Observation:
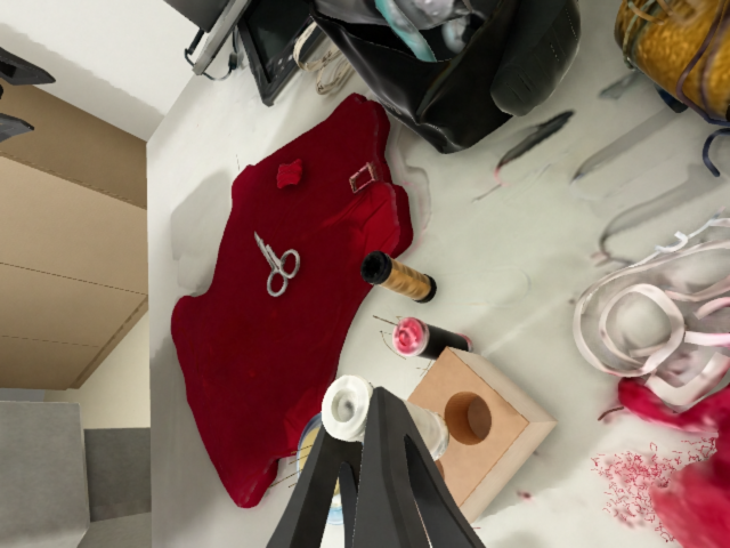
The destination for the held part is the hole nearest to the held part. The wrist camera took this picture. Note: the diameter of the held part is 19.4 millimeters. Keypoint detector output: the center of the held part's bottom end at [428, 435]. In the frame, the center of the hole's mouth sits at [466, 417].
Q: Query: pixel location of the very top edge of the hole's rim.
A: [463, 391]

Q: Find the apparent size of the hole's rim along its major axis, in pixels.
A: 55

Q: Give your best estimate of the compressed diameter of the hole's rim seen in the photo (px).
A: 46

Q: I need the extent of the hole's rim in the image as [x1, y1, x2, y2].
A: [444, 391, 491, 445]

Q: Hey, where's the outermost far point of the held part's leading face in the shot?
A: [407, 436]

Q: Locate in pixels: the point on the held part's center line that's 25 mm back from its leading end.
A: [397, 424]

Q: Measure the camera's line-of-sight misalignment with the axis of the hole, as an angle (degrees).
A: 25

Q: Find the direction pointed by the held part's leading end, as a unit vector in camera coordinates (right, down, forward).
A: [0.56, 0.46, 0.69]

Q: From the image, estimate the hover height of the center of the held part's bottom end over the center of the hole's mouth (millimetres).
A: 25.2

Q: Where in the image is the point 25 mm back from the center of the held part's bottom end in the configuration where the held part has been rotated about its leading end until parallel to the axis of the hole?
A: [392, 438]

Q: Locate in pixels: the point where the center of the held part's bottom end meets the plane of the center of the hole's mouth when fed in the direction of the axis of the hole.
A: [456, 433]

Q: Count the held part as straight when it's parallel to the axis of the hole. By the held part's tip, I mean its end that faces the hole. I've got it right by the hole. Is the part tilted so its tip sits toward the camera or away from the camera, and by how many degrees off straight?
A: Tip away from the camera, 5°

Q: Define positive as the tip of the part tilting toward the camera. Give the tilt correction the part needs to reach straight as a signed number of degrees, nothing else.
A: 5

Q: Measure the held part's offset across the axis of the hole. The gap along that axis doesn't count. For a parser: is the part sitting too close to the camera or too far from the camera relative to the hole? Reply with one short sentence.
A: It is too far from the camera.

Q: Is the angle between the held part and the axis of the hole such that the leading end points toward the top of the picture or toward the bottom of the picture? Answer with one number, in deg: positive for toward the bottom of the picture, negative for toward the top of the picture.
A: +11

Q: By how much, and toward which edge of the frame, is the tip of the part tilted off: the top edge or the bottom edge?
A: 11° toward the bottom edge
